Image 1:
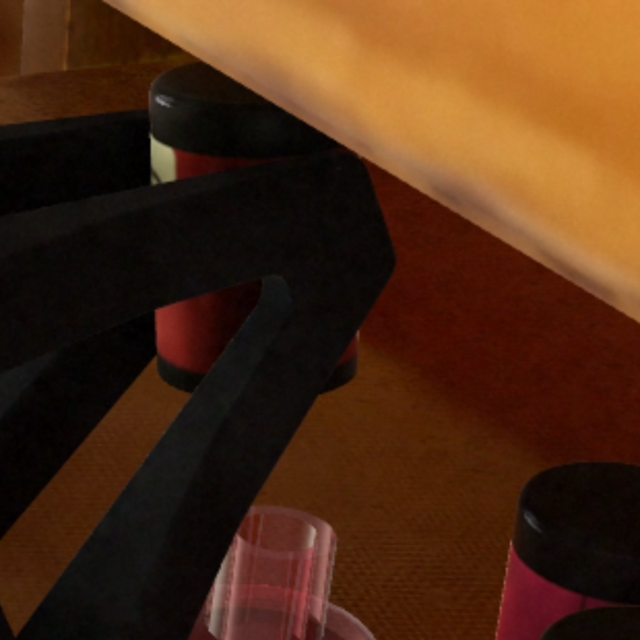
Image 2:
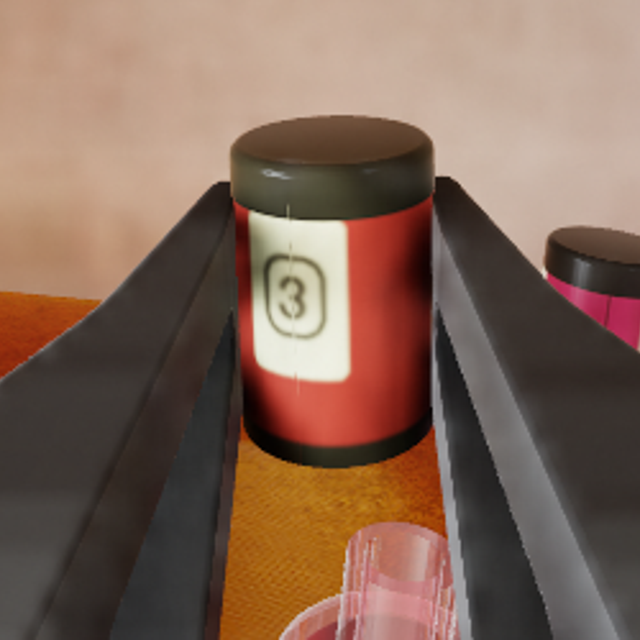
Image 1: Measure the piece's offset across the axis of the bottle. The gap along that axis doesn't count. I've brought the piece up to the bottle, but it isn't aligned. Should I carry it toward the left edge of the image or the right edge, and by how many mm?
The right edge, 4.3 mm
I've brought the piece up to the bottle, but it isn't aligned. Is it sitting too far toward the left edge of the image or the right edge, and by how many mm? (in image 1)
The left edge, 4.3 mm
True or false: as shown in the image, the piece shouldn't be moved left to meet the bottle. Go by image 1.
True
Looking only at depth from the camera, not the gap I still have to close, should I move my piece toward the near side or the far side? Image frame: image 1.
Toward the near side.
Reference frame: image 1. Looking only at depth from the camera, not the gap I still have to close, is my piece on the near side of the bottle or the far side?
It's on the far side.
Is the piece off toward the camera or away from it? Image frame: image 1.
away
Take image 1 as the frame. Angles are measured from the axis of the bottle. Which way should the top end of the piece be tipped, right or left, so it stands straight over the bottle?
It should be tipped right.
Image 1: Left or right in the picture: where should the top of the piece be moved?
Right
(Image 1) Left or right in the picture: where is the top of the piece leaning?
Left
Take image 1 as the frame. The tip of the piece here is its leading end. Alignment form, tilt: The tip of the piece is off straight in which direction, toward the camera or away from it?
The tip is off straight by 4° toward the camera.
